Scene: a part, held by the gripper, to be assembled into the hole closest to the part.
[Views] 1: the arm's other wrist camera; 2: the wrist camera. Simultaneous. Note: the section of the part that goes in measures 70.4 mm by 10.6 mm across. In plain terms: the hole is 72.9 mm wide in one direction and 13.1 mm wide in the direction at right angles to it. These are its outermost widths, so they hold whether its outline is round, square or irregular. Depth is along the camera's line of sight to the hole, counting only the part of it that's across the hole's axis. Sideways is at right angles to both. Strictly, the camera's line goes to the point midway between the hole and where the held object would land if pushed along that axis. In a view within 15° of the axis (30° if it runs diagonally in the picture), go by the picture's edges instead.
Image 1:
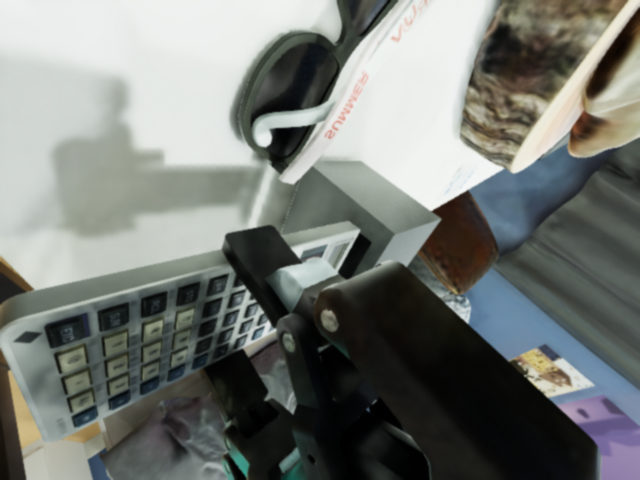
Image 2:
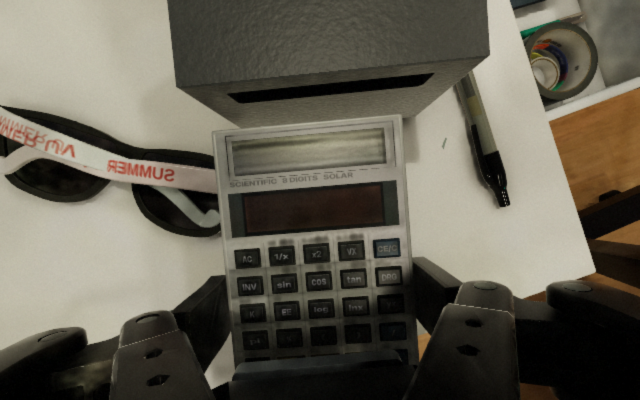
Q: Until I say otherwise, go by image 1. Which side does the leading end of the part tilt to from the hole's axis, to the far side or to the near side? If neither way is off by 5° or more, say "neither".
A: neither
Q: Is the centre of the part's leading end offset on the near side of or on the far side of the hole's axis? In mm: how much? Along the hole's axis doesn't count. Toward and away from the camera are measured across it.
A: 7.1 mm to the near side
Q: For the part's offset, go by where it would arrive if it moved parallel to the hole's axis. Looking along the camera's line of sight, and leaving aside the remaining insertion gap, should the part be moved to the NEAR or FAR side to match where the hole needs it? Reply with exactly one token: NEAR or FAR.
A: FAR
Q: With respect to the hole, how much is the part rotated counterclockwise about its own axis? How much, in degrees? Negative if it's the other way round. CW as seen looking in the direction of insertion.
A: 0
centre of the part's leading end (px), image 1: (330, 269)
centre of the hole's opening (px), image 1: (339, 278)
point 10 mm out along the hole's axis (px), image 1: (329, 282)
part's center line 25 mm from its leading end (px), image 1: (300, 281)
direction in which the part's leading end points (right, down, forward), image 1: [0.69, -0.19, 0.70]
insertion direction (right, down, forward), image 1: [0.69, -0.19, 0.69]
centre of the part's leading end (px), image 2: (306, 124)
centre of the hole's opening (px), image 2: (329, 89)
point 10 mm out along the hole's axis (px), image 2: (331, 116)
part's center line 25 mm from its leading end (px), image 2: (311, 190)
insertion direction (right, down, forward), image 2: [-0.09, -1.00, -0.04]
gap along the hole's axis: 11.5 mm
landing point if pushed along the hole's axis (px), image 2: (303, 94)
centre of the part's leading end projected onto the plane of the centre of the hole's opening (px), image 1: (342, 264)
